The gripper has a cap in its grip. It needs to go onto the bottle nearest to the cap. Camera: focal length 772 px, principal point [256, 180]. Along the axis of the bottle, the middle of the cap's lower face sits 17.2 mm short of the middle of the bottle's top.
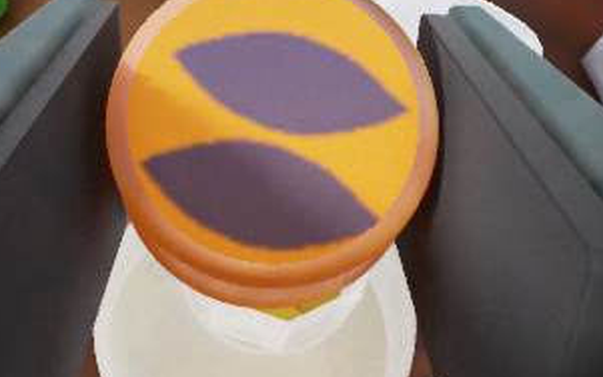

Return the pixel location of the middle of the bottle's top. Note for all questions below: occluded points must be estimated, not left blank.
[281, 227]
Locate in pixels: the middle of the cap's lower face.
[266, 162]
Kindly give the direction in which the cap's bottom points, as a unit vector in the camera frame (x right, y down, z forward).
[-0.02, 0.19, 0.98]
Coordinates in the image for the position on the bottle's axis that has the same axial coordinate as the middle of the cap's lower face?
[294, 183]
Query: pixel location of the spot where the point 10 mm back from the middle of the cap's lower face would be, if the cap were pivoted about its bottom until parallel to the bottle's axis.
[273, 127]
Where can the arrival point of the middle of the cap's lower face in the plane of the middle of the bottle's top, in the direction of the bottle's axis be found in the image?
[257, 209]
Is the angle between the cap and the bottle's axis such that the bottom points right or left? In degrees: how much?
0°
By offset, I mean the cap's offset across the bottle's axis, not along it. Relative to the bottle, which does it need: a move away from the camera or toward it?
toward
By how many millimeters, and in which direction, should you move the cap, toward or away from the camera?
2 mm toward the camera
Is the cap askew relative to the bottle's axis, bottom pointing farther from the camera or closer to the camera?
farther
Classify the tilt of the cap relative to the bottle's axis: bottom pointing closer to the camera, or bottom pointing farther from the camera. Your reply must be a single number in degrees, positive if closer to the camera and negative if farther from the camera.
-10
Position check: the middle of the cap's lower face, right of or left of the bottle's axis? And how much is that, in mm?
4 mm left
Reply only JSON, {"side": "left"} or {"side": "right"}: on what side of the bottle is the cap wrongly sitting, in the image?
{"side": "left"}
